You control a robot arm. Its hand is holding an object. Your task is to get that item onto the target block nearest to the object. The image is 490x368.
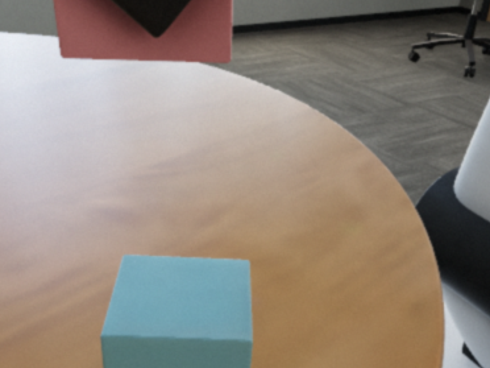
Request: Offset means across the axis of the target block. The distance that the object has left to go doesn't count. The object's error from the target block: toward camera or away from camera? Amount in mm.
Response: Away from camera, 17.6 mm.
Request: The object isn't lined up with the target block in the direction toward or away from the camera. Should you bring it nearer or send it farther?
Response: Nearer
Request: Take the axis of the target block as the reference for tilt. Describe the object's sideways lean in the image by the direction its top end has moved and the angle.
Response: Left, 2°
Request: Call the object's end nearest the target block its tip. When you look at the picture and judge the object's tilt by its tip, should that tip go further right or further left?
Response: The tip should go further left.
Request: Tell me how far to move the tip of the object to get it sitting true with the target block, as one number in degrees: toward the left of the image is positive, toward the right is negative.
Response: 2°
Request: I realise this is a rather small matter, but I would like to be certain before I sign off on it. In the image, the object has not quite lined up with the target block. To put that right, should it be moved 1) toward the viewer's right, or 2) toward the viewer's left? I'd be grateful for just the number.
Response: 1
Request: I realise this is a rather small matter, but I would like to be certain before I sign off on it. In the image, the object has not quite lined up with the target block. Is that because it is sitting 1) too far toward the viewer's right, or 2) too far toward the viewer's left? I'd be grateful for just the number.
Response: 2
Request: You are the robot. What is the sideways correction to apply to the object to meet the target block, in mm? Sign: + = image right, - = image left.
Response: +4.9 mm
